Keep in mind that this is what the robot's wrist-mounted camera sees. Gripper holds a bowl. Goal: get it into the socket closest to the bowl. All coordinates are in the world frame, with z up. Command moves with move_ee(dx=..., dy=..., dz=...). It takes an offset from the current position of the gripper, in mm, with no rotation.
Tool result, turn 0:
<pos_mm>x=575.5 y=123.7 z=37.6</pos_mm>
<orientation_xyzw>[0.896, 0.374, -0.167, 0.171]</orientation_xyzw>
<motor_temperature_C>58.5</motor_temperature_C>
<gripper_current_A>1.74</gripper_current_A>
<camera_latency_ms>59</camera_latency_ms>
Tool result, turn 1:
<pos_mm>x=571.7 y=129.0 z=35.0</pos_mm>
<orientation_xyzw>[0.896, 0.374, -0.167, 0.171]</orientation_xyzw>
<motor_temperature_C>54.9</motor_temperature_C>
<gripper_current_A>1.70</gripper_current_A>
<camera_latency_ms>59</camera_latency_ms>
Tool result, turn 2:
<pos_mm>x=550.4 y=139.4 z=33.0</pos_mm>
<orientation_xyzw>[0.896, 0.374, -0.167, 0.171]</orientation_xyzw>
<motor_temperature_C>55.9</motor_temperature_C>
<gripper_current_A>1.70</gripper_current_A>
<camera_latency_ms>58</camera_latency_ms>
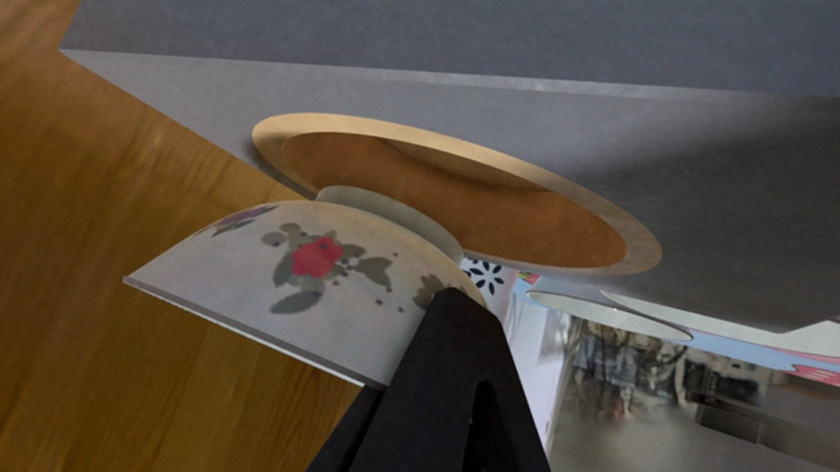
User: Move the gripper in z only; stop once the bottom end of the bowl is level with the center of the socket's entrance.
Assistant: move_ee(dx=0.0, dy=0.0, dz=-5.8)
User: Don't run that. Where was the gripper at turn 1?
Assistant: x=571.7 y=129.0 z=35.0
